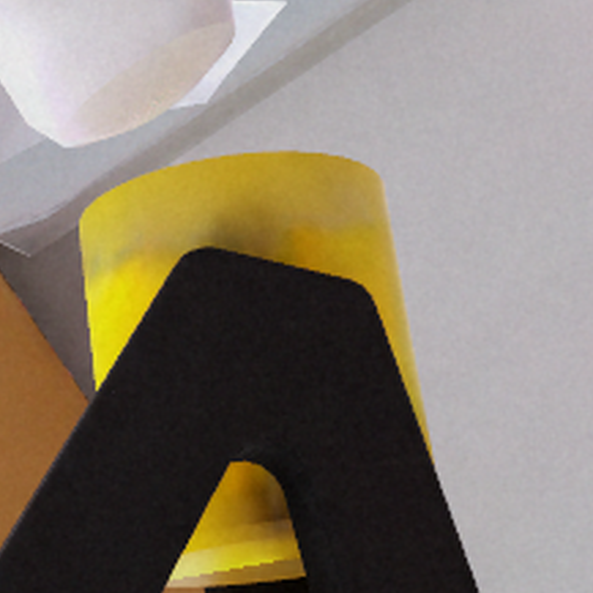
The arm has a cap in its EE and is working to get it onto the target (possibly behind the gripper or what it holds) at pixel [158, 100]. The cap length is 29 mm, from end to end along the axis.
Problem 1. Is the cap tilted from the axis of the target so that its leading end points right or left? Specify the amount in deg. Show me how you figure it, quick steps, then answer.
Leading end at (231, 211)
20 mm back along its center line: (265, 445)
If it were straight, that would be at (367, 412)
The difference has a component of 101.9 px left
At about 12.42 px/mm, that's 101.9 / 12.42 = 8.2 mm
Its tail end leans asin(8.2 / 20) = 24° that way, so its leading end points right
Final answer: 24 deg right
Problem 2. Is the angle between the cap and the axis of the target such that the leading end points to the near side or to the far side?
Far side
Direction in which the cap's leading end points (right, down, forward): [-0.11, -0.92, 0.37]
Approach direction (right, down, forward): [-0.54, -0.81, 0.22]
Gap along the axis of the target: 11.5 mm
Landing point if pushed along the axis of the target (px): (157, 100)
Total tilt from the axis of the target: 27 deg
